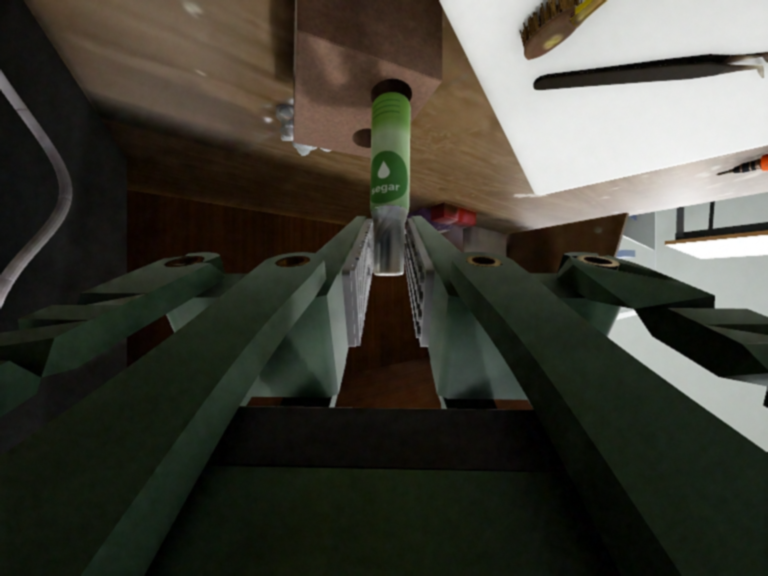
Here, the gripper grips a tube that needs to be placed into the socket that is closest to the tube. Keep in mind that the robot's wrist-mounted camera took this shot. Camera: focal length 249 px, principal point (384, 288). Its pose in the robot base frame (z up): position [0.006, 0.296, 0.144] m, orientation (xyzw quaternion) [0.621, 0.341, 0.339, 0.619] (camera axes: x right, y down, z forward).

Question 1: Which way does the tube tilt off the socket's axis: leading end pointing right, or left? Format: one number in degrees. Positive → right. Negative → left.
0
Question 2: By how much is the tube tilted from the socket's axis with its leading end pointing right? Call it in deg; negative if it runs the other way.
0
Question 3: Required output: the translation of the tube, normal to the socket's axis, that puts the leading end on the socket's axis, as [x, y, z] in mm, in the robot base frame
[2.5, -1.4, 0.0]
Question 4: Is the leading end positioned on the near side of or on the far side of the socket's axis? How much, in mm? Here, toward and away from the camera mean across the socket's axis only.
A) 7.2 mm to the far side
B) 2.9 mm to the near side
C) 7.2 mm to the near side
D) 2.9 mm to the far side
B
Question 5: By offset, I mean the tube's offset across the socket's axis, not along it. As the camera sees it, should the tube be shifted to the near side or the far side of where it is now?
the far side
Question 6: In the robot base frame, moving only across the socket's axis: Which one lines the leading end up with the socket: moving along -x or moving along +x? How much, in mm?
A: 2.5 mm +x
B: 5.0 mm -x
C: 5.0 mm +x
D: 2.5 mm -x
A
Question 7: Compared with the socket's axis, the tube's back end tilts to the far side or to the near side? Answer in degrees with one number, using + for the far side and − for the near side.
-1
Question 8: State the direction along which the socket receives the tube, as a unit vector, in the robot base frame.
[0.00, 0.00, -1.00]
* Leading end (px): (390, 105)
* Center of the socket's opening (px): (391, 96)
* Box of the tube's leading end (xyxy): [371, 90, 410, 119]
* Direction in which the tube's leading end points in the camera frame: [0.00, -1.00, 0.02]
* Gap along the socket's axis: 7.1 mm
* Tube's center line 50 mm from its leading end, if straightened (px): (390, 206)
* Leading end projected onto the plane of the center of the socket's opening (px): (390, 91)
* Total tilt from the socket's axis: 1°
